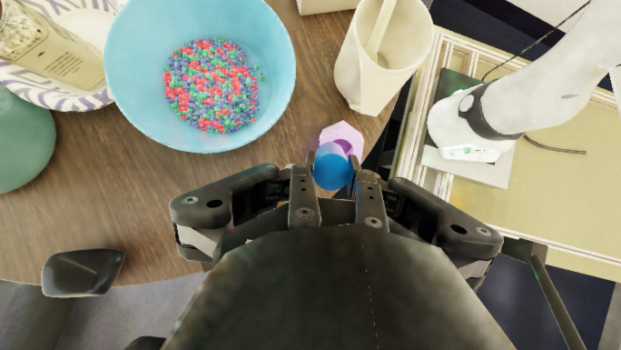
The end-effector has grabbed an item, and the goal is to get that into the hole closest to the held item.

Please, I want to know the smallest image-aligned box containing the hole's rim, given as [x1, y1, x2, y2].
[327, 138, 353, 164]

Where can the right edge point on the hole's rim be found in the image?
[353, 153]

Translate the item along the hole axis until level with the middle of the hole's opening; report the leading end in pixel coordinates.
[331, 149]

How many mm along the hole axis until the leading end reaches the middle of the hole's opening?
Can't tell exactly from this far: probably 12 to 37 mm. A closer look would settle it.

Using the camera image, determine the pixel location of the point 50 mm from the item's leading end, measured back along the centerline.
[331, 169]

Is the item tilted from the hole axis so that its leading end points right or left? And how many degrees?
Left, 3.7°

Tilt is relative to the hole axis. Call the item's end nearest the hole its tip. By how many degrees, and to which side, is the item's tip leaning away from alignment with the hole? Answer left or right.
3.7 degrees, left

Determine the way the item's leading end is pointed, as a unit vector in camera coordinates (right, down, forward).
[0.03, -0.26, 0.97]

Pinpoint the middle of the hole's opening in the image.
[340, 151]

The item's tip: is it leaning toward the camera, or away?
away

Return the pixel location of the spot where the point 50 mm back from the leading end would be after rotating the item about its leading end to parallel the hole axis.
[326, 176]

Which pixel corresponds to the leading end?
[329, 155]
